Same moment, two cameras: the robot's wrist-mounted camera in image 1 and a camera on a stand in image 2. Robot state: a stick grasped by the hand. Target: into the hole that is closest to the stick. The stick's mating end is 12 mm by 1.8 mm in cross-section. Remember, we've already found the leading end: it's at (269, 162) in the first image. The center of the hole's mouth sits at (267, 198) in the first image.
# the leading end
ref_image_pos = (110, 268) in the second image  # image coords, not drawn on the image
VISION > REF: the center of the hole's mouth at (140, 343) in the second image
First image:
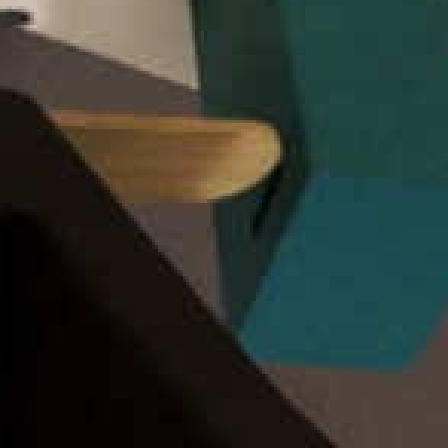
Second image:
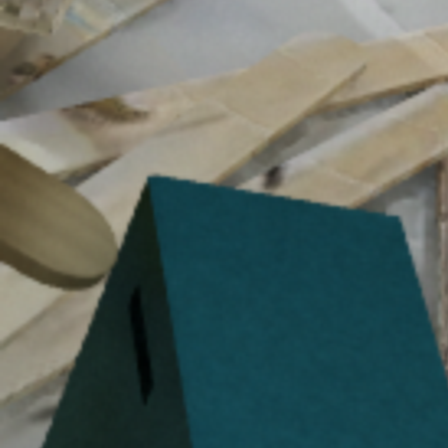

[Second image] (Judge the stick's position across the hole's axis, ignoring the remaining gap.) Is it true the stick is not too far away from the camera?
No

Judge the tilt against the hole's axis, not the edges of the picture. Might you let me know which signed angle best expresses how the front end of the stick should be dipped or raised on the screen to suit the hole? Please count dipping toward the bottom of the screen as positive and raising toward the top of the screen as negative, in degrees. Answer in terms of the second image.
-24°

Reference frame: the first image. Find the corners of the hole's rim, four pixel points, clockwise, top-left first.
(280, 153), (284, 174), (255, 242), (252, 221)

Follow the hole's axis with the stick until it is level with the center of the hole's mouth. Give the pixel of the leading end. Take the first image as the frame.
(287, 164)

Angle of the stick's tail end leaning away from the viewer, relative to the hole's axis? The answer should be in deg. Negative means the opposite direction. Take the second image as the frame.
5

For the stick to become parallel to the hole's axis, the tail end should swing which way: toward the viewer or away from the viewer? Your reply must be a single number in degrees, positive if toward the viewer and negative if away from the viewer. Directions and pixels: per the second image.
5

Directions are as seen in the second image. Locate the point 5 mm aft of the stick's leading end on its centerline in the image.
(55, 234)

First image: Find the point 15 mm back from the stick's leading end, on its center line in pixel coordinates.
(154, 160)

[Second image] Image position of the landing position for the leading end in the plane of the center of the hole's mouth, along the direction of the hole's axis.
(135, 272)

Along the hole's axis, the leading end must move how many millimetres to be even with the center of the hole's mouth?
2 mm

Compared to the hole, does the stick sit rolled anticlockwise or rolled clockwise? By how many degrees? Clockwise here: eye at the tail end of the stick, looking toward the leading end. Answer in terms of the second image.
0°

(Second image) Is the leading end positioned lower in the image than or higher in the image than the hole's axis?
Higher

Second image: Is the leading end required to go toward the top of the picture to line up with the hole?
No
